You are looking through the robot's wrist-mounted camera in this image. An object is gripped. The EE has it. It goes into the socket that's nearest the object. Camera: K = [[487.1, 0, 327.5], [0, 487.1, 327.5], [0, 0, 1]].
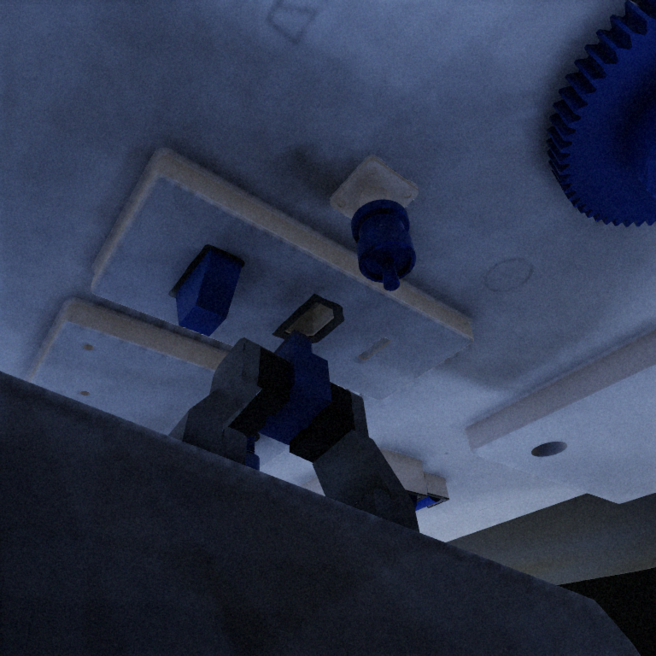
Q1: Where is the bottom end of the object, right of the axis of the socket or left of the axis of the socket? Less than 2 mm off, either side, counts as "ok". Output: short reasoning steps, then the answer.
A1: Leading end at [289, 351], socket at [311, 323]
Gap along the axis ≈ 9.9 mm
Pushed straight in, it lands at [289, 327]
Its miss has a component of 22.3 px left
Scale that way ≈ 3.07 px/mm
Offset = 22.3 / 3.07 = 7.3 mm
Final answer: Left

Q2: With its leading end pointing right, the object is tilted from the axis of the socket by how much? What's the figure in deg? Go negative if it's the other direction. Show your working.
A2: Leading end at [289, 351]
20 mm back along its center line: [290, 398]
If it were straight, that would be at [290, 407]
The difference has a component of 0.4 px right
At about 3.52 px/mm, that's 0.4 / 3.52 = 0.1 mm
Its back end leans asin(0.1 / 20) = 0° that way
Final answer: 0

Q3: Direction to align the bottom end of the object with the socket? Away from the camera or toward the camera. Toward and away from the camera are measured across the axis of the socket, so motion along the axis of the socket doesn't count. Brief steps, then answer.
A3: Leading end at [289, 351], socket at [311, 323]
Gap along the axis ≈ 9.9 mm
Pushed straight in, it lands at [289, 327]
Its miss has a component of 3.1 px away from the camera
Scale that way ≈ 1.94 px/mm
Offset = 3.1 / 1.94 = 1.6 mm
Final answer: Toward

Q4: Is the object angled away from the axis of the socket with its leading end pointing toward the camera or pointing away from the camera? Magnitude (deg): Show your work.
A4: If it were straight, the object would be seen about 54° from end-on
It's seen about 41° from end-on
Its back end leans 54 - 41 = 13° toward the camera, so its leading end points away from the camera
Final answer: Away, 13°
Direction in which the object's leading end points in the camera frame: [-0.07, -0.61, 0.79]
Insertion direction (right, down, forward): [-0.06, -0.78, 0.63]
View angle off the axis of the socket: 51°
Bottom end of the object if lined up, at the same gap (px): [313, 347]
